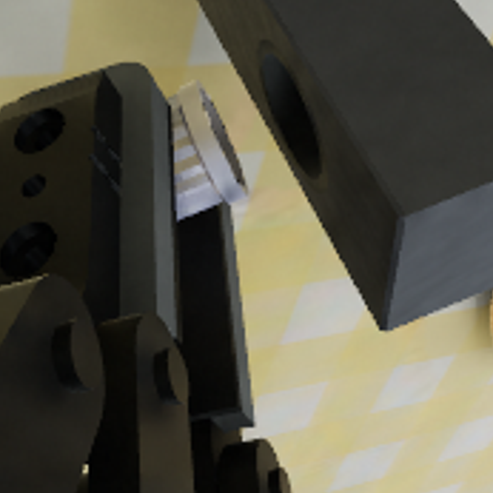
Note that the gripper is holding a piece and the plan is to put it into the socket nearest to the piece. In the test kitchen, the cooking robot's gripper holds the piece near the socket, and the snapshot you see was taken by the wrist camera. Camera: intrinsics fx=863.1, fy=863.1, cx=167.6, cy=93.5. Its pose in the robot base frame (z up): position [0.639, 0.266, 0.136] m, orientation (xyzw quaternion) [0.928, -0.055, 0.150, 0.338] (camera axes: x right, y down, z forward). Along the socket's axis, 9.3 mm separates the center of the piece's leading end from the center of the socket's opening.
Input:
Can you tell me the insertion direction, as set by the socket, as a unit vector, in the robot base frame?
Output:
[0.98, 0.19, 0.00]

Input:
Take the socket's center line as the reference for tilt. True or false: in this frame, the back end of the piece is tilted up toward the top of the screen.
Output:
False

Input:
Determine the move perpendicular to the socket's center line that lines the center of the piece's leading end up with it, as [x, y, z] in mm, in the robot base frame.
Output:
[-0.2, 0.9, 1.6]

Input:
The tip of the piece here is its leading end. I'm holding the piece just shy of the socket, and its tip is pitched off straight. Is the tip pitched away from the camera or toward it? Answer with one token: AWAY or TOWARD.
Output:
TOWARD

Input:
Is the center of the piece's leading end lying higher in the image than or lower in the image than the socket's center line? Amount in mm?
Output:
Higher, 0.6 mm

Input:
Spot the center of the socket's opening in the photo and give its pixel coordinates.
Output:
[290, 116]

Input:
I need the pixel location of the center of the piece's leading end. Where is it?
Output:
[223, 137]

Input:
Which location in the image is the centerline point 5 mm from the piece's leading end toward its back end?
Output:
[189, 152]

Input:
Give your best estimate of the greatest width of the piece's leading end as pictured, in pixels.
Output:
127 px

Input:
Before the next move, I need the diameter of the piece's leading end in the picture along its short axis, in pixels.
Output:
13 px

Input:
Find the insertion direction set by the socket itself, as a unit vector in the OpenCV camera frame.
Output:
[0.93, -0.35, 0.11]

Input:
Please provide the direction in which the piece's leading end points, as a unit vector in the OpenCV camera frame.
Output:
[0.90, -0.41, -0.14]

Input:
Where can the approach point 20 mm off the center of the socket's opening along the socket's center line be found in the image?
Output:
[150, 169]

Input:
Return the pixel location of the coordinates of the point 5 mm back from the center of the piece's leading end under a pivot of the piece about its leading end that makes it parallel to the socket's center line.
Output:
[188, 150]

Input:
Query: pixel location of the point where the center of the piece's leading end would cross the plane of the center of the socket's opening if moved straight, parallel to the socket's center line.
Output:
[286, 113]

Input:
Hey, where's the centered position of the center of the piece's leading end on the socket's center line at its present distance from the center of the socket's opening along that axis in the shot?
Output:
[226, 141]
